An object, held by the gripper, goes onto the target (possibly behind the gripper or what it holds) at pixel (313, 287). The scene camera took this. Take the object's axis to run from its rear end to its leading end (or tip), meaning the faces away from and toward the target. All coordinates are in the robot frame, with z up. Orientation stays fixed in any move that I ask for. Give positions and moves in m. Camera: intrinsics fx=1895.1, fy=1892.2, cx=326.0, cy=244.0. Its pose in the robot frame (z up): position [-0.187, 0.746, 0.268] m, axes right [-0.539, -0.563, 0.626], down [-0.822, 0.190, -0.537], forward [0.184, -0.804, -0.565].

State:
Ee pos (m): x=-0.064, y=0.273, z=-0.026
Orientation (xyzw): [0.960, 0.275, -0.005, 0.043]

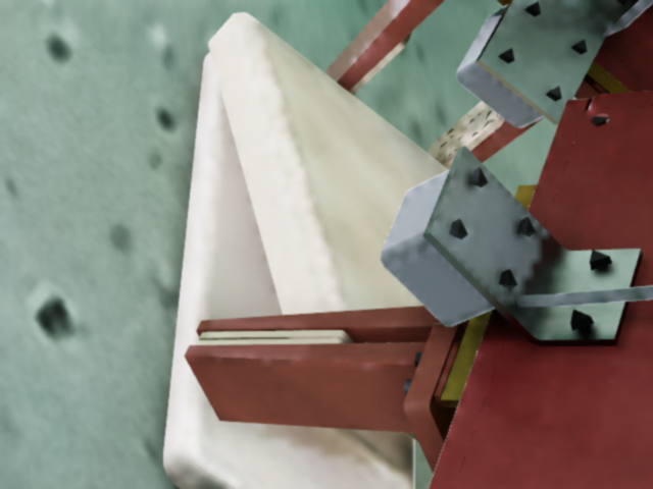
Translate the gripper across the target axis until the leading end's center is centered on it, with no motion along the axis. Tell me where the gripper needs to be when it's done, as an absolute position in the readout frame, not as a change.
x=-0.061, y=0.276, z=-0.026
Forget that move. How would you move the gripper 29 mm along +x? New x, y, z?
x=-0.035, y=0.273, z=-0.026
